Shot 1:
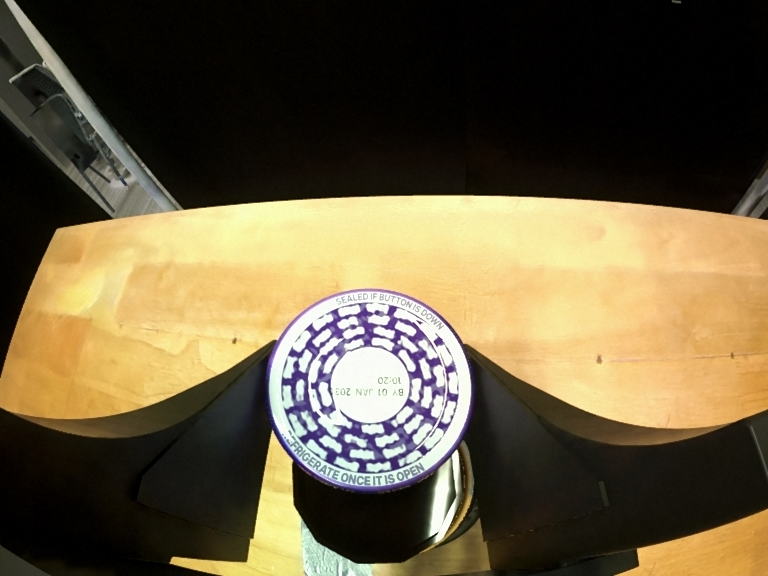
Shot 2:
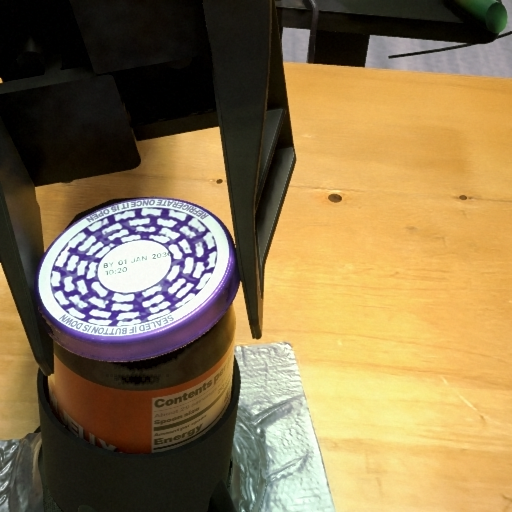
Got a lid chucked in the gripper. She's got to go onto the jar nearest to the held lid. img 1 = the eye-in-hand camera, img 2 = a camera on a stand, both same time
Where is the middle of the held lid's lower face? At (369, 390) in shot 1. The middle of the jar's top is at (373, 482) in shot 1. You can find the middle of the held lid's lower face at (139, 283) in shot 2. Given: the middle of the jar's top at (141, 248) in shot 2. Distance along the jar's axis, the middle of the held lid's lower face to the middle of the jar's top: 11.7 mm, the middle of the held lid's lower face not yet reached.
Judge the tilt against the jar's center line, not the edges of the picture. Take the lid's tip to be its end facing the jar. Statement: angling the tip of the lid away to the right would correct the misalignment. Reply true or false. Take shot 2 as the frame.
false

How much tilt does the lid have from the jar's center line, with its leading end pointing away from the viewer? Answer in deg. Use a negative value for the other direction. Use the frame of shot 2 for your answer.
1

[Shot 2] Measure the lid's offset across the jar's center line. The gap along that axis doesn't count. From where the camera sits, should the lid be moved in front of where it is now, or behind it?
behind

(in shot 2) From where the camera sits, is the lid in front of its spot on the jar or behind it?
in front

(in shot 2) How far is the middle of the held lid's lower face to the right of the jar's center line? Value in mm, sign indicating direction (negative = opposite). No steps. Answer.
-0.5

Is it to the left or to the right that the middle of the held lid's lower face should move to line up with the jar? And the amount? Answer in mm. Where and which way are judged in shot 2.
0.5 mm right
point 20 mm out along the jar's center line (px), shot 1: (358, 485)
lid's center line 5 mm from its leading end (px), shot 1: (370, 386)
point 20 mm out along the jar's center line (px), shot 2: (141, 204)
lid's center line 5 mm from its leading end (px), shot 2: (136, 272)
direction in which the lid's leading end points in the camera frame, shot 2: [0.14, 0.72, 0.68]
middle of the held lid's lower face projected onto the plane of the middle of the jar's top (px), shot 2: (139, 309)
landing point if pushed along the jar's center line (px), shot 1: (376, 396)
